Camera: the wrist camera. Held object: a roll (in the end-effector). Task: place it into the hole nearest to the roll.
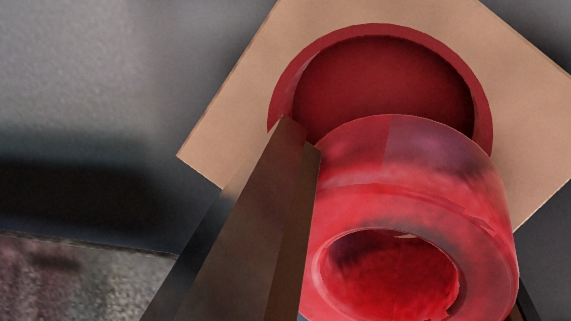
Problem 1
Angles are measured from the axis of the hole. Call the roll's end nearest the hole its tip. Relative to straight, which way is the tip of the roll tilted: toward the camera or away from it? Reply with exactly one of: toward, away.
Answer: toward
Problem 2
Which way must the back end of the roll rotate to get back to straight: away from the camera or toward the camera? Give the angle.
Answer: Toward the camera, 15°
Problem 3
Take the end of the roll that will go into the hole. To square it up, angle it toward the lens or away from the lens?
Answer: Away from the lens
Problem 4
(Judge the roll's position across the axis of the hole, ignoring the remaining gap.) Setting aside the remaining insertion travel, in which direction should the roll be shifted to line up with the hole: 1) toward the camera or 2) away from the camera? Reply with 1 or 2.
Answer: 1
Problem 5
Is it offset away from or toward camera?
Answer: Away
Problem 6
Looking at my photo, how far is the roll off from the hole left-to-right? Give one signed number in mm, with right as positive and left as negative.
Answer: +5 mm
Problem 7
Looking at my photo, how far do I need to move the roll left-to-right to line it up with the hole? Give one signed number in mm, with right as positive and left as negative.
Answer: -5 mm
